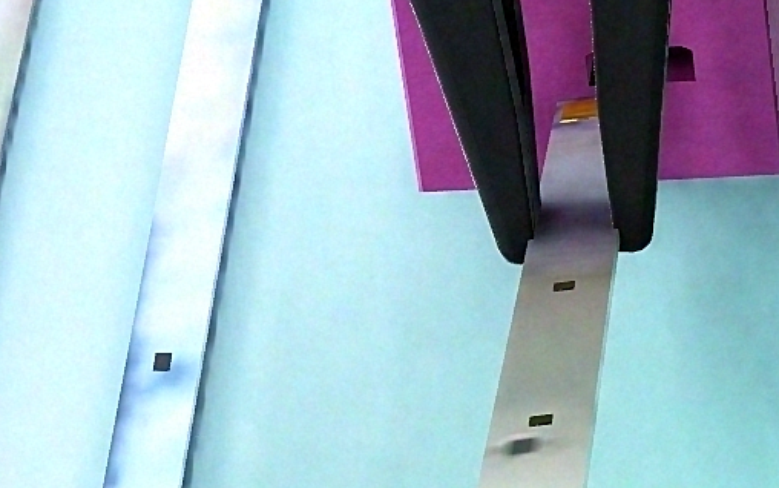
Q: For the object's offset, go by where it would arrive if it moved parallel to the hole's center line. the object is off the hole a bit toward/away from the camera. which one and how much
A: away, 3.5 mm
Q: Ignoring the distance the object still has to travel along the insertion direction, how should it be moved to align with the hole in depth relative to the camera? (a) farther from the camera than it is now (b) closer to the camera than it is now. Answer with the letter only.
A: b
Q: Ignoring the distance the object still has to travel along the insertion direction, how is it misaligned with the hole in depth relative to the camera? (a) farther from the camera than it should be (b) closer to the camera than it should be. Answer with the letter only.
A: a
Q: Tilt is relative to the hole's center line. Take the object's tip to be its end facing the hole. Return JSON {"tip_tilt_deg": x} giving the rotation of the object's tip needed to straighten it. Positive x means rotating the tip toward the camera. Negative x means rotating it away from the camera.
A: {"tip_tilt_deg": 20}
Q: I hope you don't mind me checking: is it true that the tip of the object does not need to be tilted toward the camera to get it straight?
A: No
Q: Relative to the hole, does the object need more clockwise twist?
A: Yes.
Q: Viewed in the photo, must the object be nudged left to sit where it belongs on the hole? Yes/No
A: No
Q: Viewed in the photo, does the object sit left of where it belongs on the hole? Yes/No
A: Yes
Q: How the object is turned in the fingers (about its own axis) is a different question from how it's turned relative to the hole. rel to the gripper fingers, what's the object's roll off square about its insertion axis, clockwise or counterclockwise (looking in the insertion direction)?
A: counterclockwise
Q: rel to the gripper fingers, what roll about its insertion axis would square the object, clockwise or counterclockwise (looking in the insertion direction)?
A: clockwise
